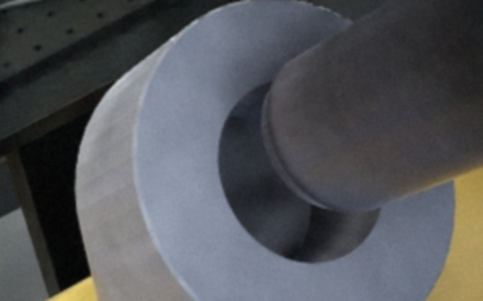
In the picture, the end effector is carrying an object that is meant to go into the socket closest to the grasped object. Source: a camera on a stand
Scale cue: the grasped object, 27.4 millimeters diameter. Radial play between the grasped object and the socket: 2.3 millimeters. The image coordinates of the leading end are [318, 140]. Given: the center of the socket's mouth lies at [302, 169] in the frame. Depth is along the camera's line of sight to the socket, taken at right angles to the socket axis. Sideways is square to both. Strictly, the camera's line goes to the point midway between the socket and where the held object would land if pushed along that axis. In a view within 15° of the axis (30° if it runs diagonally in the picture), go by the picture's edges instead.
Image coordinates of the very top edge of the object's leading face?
[285, 73]
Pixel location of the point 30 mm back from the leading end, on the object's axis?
[469, 67]
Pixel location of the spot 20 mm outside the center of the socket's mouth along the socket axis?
[380, 137]
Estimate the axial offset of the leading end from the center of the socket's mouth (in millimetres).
5.0 mm
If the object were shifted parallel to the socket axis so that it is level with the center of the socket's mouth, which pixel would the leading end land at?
[300, 148]
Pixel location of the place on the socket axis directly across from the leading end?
[320, 162]
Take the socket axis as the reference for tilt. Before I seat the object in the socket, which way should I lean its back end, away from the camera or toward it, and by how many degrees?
Toward the camera, by 9 degrees.
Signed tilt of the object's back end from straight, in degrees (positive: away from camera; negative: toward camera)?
+9°
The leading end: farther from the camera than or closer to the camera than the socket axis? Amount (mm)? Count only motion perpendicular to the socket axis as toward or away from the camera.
Farther, 1.4 mm
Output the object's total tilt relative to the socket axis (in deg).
10 degrees
